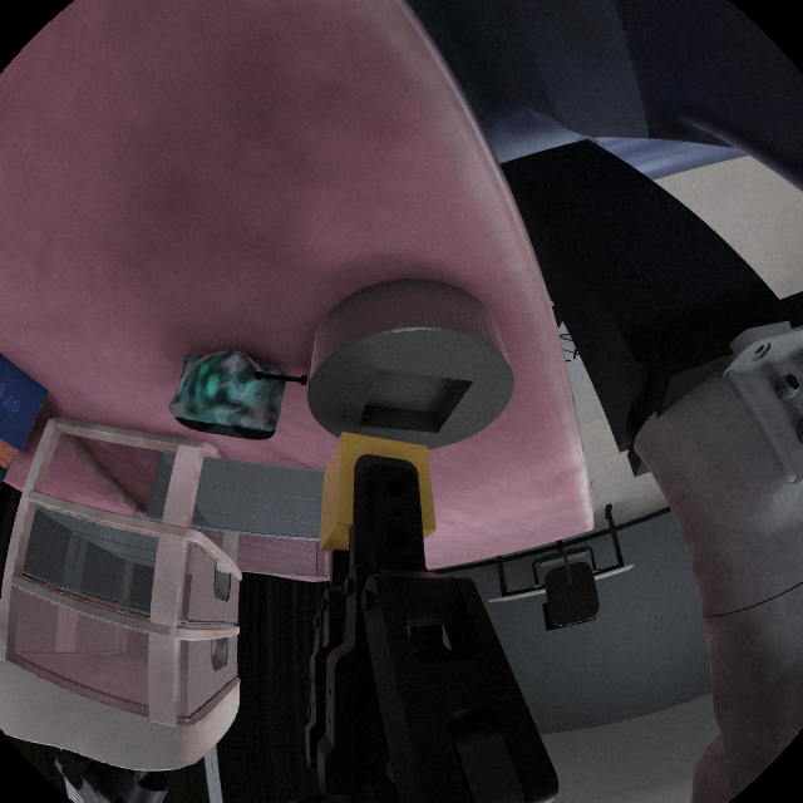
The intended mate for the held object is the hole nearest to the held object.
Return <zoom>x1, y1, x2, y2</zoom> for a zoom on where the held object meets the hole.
<zoom>320, 350, 620, 650</zoom>
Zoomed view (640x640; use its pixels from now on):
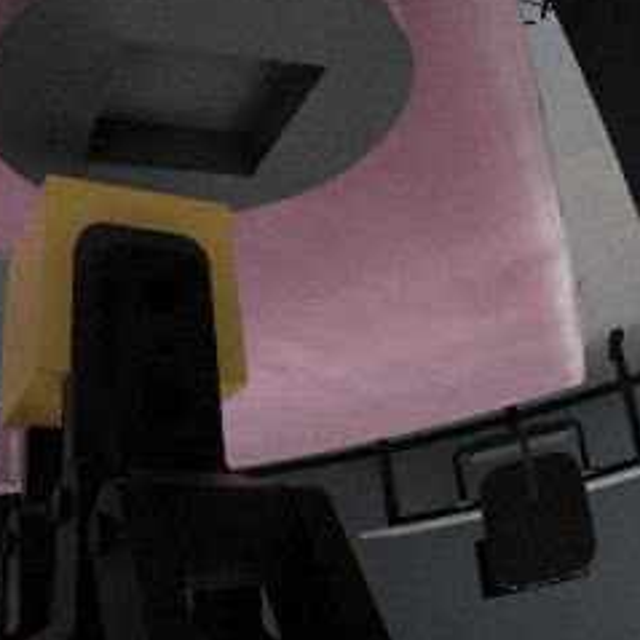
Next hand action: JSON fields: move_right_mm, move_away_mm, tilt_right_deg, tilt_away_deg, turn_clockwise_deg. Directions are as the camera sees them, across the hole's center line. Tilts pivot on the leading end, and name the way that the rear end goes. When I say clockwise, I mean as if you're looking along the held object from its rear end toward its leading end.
{"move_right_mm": 17.4, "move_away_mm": -5.6, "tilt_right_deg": 0, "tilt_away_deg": 4, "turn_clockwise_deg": -6}
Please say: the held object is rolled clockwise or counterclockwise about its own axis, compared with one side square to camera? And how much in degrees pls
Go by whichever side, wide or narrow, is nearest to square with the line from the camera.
Clockwise, 17.5 degrees
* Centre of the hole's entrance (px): (196, 117)
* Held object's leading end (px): (111, 238)
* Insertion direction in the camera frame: [-0.06, -0.81, 0.58]
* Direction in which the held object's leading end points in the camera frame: [-0.05, -0.77, 0.64]
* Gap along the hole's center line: 22 mm
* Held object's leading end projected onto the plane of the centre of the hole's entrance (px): (109, 138)
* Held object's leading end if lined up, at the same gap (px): (206, 219)
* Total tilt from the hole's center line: 4.2 degrees
